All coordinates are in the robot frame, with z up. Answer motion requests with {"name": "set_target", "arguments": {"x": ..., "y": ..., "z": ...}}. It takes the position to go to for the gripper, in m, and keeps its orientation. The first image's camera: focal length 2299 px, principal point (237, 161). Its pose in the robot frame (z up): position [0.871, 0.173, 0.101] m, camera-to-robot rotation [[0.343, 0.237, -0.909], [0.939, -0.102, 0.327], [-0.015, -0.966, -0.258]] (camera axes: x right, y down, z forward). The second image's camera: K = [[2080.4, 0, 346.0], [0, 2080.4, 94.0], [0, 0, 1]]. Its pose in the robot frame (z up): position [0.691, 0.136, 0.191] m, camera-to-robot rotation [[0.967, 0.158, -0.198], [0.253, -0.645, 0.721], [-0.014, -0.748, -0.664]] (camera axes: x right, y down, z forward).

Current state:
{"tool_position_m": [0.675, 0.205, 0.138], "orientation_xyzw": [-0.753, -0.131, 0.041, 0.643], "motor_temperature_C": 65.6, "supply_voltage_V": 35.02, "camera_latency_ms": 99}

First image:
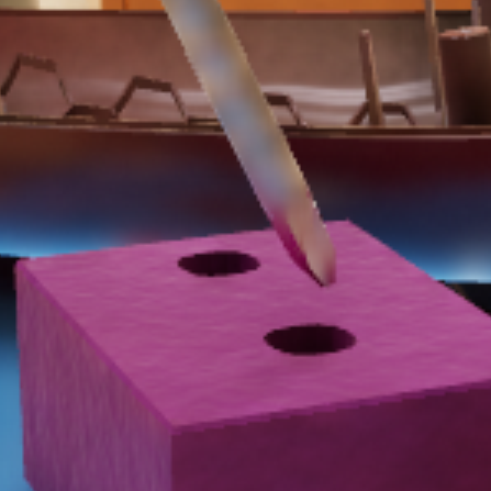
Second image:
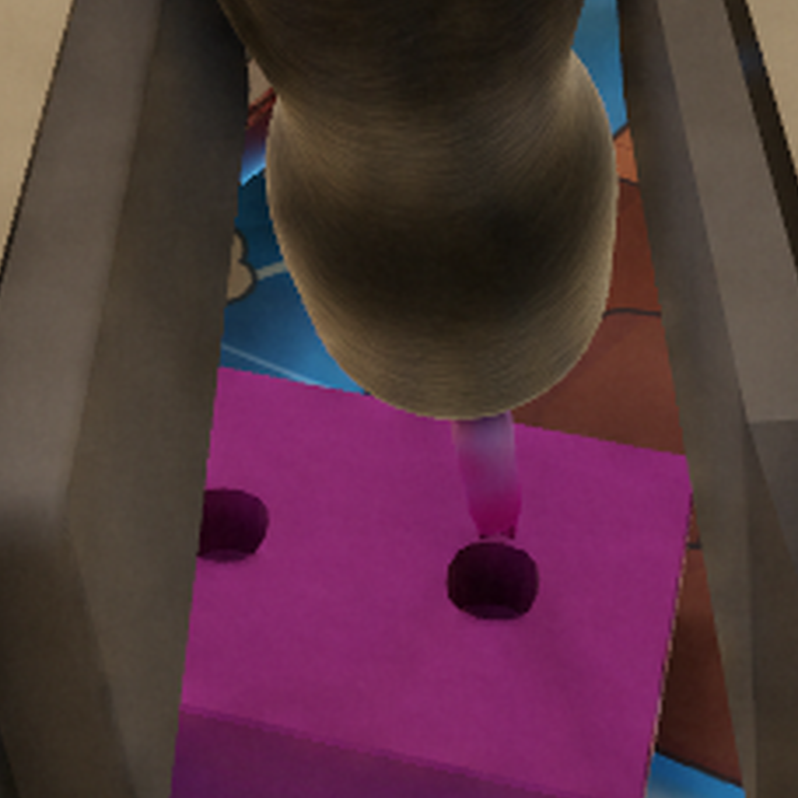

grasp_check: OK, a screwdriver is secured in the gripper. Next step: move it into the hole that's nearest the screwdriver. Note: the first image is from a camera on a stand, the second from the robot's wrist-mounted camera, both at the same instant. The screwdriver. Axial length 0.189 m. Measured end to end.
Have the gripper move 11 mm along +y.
{"name": "set_target", "arguments": {"x": 0.675, "y": 0.216, "z": 0.138}}
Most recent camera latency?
99 ms
